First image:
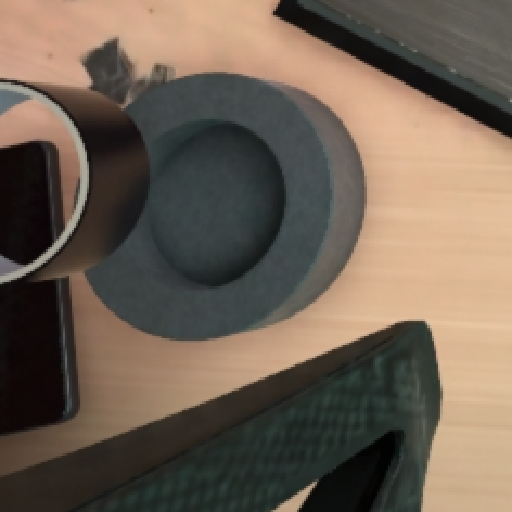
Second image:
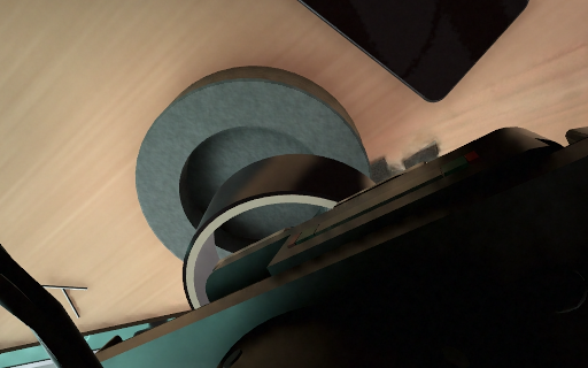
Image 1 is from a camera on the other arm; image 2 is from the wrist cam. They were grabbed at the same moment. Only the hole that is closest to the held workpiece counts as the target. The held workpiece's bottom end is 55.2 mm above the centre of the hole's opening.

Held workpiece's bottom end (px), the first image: (53, 180)
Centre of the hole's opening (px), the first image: (202, 203)
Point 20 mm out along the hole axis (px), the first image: (170, 204)
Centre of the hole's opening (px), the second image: (254, 197)
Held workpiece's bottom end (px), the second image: (300, 243)
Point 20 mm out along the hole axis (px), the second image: (250, 216)
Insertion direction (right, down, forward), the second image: [0.01, -0.48, 0.88]
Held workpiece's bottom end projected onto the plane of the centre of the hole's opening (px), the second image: (299, 183)
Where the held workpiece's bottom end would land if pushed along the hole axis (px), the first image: (155, 182)
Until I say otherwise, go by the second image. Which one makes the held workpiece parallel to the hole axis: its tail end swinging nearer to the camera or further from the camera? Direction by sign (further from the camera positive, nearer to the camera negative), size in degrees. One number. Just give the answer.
0.2
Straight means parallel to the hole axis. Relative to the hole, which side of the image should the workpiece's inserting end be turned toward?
Left
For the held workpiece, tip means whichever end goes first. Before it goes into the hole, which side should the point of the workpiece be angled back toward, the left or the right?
It should be angled back toward the left.
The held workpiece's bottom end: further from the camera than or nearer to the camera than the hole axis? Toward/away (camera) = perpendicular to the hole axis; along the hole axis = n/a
Nearer
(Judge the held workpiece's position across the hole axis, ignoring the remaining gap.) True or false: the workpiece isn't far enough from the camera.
True
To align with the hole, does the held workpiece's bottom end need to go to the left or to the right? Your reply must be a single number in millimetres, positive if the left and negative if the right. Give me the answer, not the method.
25
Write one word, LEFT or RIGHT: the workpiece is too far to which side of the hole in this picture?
RIGHT
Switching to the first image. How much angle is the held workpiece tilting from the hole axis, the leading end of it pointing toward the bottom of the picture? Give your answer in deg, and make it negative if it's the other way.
-2.9
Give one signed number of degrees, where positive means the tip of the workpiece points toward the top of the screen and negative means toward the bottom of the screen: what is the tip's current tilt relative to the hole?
2.9
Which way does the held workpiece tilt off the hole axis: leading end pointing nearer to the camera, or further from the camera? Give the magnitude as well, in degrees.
Further, 2.2°
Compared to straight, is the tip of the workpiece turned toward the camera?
No
